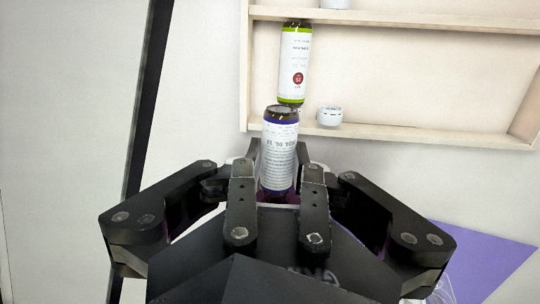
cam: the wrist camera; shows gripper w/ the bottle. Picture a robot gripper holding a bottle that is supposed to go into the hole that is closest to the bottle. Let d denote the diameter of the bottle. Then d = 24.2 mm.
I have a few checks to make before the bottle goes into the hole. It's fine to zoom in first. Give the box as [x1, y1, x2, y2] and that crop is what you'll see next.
[210, 110, 360, 260]
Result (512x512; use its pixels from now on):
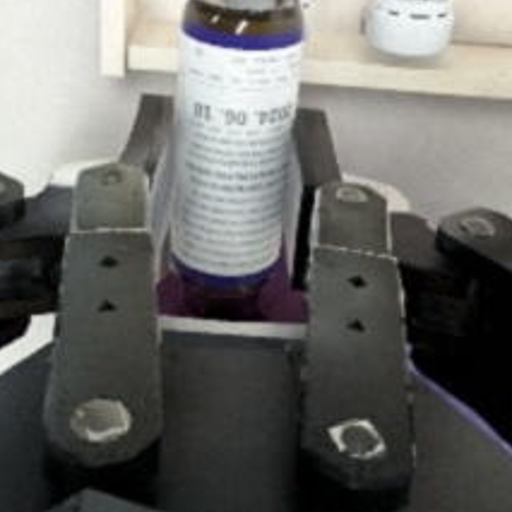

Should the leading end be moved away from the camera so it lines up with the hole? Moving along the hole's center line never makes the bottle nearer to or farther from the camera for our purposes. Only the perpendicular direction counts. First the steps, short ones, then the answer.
Leading end at (220, 295), hole at (218, 332)
Gap along the axis ≈ 3.7 mm
Pushed straight in, it lands at (219, 308)
Its miss has a component of 24.3 px away from the camera
Scale that way ≈ 2.74 px/mm
Offset = 24.3 / 2.74 = 8.9 mm
Answer: no

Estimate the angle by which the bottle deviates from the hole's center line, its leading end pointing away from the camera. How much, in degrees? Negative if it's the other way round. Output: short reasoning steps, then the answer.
If it were straight, the bottle would be seen about 54° from end-on
It's seen about 54° from end-on
Its back end leans 54 - 54 = 0°
Answer: 0
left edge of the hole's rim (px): (162, 328)
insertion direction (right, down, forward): [-0.05, 0.90, 0.43]
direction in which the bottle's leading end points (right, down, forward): [-0.06, 0.90, 0.44]
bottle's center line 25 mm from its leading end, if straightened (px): (226, 199)
